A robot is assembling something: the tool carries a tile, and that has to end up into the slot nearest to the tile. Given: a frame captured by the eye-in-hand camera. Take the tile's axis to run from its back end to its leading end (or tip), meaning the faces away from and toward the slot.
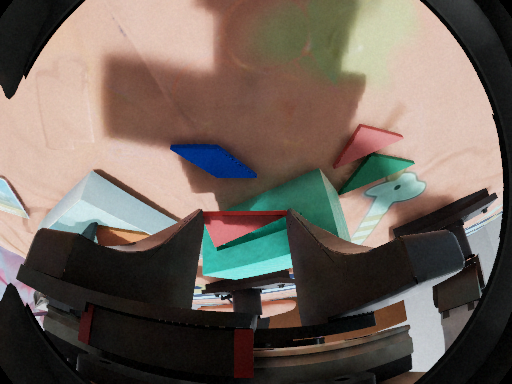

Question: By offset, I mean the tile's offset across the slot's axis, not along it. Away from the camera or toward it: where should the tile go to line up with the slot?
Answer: Toward it
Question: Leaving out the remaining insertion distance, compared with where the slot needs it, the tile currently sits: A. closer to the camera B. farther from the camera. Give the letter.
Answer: B
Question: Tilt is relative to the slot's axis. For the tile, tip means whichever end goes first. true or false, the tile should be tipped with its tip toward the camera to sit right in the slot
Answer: false
